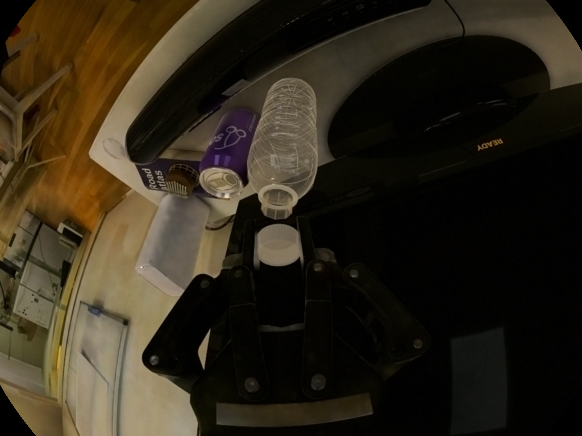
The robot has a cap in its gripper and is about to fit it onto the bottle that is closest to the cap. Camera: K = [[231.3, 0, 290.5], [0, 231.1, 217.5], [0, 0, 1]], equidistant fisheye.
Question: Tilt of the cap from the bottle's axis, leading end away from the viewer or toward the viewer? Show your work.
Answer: If it were straight, the cap would be seen about 63° from end-on
It's seen about 49° from end-on
Its tail end leans 63 - 49 = 14° toward the viewer, so its leading end points away from the viewer
So: away
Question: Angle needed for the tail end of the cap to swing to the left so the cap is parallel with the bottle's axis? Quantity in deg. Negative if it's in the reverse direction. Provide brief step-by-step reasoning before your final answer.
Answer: Leading end at x=278, y=238
10 mm back along its center line: x=278, y=250
If it were straight, that would be at x=276, y=252
The difference has a component of 1.7 px to the right
At about 1.53 px/mm, that's 1.7 / 1.53 = 1.1 mm
Its tail end leans asin(1.1 / 10) = 6° that way, so its leading end points to the left
So: 6
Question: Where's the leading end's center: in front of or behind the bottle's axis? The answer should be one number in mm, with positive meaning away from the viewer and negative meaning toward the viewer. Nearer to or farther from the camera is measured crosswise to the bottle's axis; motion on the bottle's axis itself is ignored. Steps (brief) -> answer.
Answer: Leading end at x=278, y=238, bottle at x=276, y=211
Gap along the axis ≈ 26.9 mm
Pushed straight on, it lands at x=281, y=206
Its miss has a component of 5.4 px toward the viewer
Scale that way ≈ 0.75 px/mm
Offset = 5.4 / 0.75 = 7.2 mm
So: -7.2
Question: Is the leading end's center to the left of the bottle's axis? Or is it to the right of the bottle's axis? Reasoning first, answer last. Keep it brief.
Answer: Leading end at x=278, y=238, bottle at x=276, y=211
Gap along the axis ≈ 26.9 mm
Pushed straight on, it lands at x=281, y=206
Its miss has a component of 4.5 px to the right
Scale that way ≈ 1.33 px/mm
Offset = 4.5 / 1.33 = 3.4 mm
So: right
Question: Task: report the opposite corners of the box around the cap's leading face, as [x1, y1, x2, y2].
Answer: [256, 223, 299, 251]
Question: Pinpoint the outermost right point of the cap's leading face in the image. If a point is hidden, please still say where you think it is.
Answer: x=299, y=239
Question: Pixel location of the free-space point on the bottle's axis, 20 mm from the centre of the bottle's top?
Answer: x=273, y=234
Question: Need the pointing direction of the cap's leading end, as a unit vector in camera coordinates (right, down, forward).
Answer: [-0.07, -0.69, 0.72]
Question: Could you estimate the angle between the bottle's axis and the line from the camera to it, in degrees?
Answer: 56
